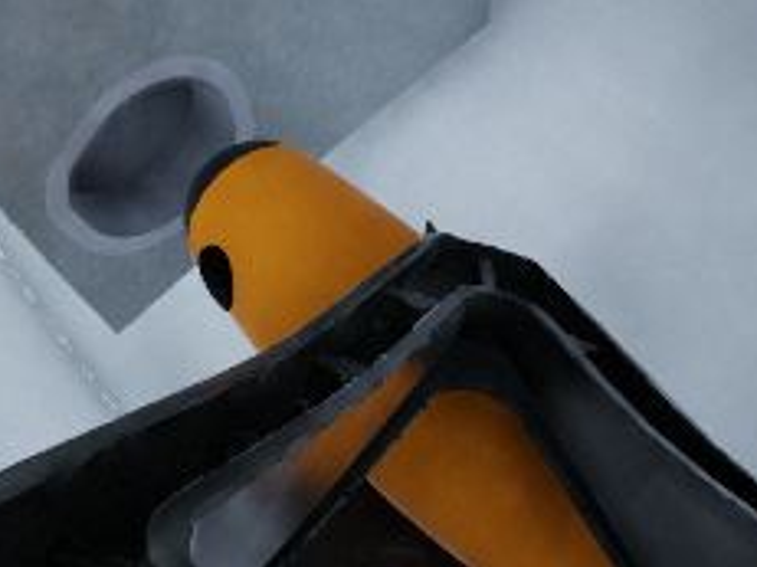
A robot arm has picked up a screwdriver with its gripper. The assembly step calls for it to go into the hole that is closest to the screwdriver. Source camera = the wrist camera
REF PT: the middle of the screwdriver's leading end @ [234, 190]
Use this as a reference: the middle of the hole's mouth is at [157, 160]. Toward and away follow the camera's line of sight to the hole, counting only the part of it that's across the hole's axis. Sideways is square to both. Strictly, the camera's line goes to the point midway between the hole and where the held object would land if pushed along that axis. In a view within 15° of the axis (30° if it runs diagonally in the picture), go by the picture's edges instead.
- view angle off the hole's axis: 49°
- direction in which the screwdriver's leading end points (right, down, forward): [-0.64, -0.57, 0.51]
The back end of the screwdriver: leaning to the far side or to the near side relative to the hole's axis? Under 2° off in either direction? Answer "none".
near side
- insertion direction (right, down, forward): [-0.70, -0.59, 0.40]
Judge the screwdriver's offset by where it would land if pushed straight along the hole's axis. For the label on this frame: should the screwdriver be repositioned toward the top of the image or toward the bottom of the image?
Bottom
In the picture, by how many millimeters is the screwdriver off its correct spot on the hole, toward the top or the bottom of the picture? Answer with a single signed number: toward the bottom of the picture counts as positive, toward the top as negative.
-4.6 mm
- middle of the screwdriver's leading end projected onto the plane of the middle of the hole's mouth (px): [188, 149]
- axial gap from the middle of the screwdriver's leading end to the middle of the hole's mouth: 11.9 mm
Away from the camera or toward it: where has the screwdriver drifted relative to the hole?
Away from it
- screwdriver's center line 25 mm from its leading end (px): [335, 293]
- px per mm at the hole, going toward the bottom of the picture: 6.6
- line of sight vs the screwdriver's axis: 47°
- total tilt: 8°
